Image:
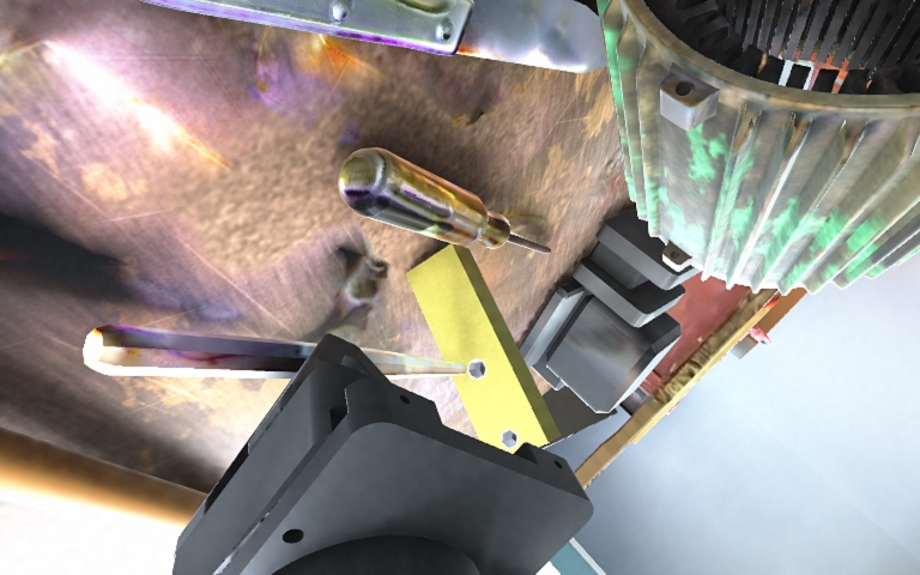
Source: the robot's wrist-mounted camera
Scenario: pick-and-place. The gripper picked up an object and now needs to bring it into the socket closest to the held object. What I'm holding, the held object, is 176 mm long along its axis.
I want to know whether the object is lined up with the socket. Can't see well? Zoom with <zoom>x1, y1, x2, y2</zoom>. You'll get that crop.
<zoom>390, 300, 510, 420</zoom>
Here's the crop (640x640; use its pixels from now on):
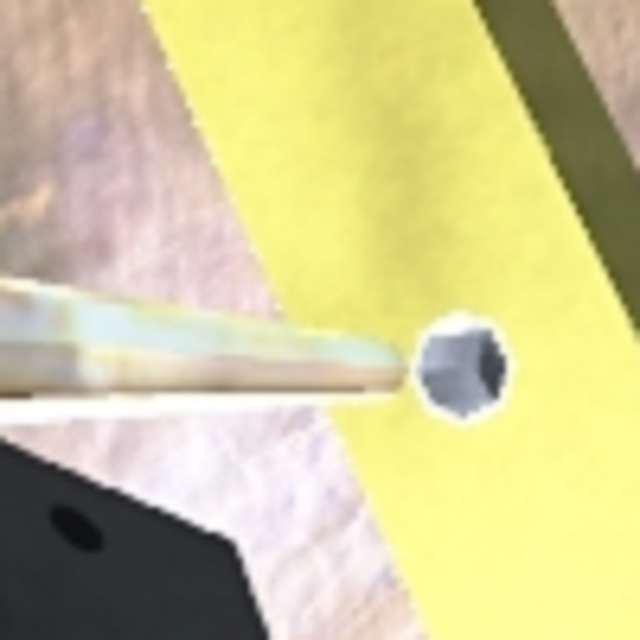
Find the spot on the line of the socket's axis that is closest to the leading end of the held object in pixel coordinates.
[425, 371]
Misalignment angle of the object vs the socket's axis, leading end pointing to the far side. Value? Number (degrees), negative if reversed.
-6
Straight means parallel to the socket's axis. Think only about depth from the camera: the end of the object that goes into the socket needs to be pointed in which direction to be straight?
Away from the camera
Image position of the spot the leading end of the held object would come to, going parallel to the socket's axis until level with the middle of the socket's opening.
[419, 368]
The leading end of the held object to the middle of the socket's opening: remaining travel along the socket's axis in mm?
9 mm
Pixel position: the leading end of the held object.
[381, 370]
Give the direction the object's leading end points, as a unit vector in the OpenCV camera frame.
[0.53, 0.16, 0.84]
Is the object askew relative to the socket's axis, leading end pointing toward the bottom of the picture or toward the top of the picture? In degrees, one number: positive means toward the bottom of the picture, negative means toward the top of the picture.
4
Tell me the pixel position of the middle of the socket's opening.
[462, 368]
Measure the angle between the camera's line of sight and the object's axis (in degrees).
32
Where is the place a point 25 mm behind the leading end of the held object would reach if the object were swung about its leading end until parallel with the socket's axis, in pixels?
[260, 379]
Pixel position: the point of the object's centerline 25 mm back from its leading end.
[234, 362]
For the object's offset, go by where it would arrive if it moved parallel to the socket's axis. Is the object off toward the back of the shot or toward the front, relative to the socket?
Toward the back
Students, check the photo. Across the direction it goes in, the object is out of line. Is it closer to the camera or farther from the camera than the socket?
Farther
